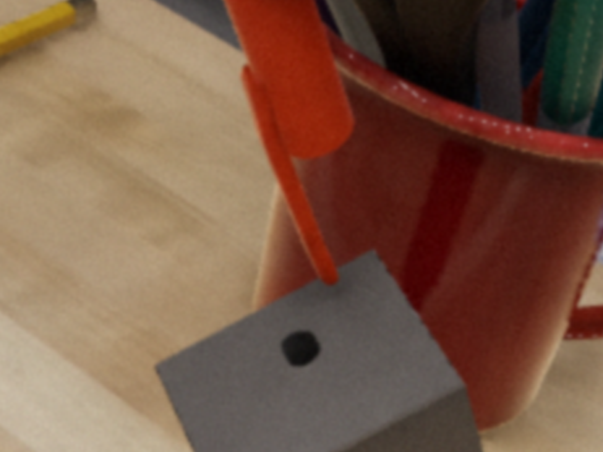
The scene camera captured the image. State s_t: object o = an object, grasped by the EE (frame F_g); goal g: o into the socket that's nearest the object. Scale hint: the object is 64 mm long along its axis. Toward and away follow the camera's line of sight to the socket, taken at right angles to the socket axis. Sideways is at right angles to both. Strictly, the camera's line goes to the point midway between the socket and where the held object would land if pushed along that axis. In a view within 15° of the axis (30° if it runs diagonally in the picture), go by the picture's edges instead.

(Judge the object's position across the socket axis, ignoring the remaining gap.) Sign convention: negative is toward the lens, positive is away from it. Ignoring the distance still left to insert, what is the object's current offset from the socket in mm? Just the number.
7.7

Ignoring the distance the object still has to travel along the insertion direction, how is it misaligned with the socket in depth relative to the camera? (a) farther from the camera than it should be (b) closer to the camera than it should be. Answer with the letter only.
a

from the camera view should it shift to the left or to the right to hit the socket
to the left

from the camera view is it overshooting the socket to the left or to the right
to the right

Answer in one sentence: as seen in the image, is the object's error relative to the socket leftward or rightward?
Its error is rightward.
